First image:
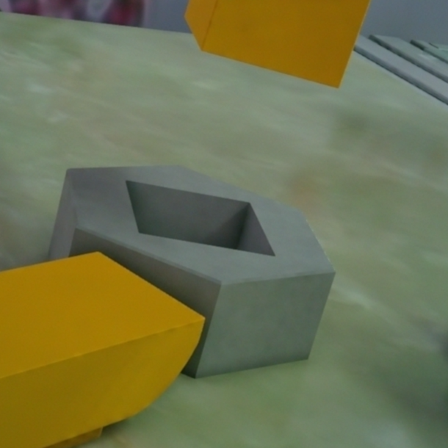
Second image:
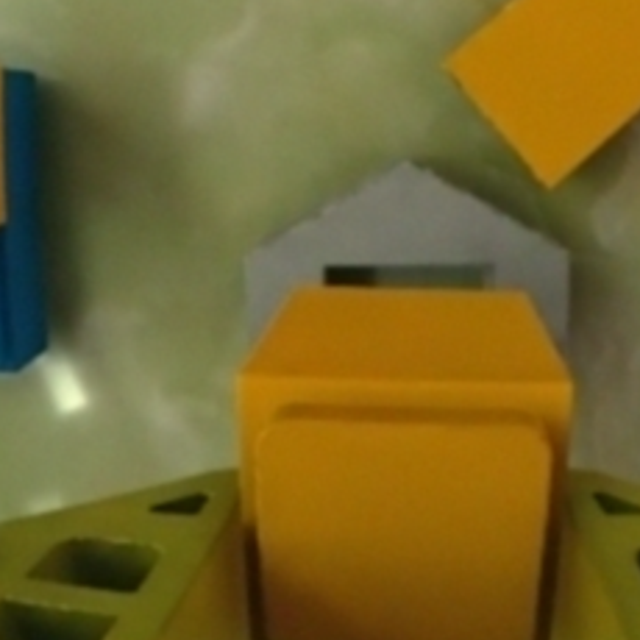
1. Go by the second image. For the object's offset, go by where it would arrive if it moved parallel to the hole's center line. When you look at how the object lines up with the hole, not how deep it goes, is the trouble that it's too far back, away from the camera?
No
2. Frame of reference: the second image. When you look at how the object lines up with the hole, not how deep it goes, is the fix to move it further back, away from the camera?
Yes
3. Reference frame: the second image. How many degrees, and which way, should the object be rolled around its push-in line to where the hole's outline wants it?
2° counterclockwise.
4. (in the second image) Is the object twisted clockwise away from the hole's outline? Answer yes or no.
Yes
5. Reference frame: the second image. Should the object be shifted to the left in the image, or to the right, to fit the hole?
It should be shifted to the right.
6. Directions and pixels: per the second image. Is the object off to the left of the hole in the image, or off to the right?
It's off to the left.
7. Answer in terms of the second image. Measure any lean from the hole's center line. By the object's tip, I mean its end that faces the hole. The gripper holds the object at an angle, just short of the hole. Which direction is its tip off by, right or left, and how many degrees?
Right, 3 degrees
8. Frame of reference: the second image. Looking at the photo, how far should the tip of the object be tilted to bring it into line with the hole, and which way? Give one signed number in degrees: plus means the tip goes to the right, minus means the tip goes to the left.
-3°
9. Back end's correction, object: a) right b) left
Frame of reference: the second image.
a
